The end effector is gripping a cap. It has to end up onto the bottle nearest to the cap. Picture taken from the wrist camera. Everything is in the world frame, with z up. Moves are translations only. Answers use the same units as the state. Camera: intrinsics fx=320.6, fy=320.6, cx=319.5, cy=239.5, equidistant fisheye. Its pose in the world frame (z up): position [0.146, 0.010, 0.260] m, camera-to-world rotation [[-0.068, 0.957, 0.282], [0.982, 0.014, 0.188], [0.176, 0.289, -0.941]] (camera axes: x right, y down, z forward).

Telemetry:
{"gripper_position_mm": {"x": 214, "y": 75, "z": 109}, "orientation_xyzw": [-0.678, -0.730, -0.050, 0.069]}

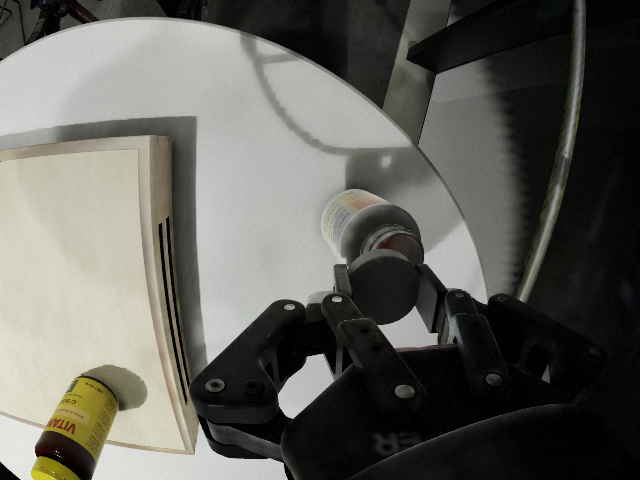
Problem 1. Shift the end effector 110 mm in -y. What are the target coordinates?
{"x": 214, "y": -35, "z": 109}
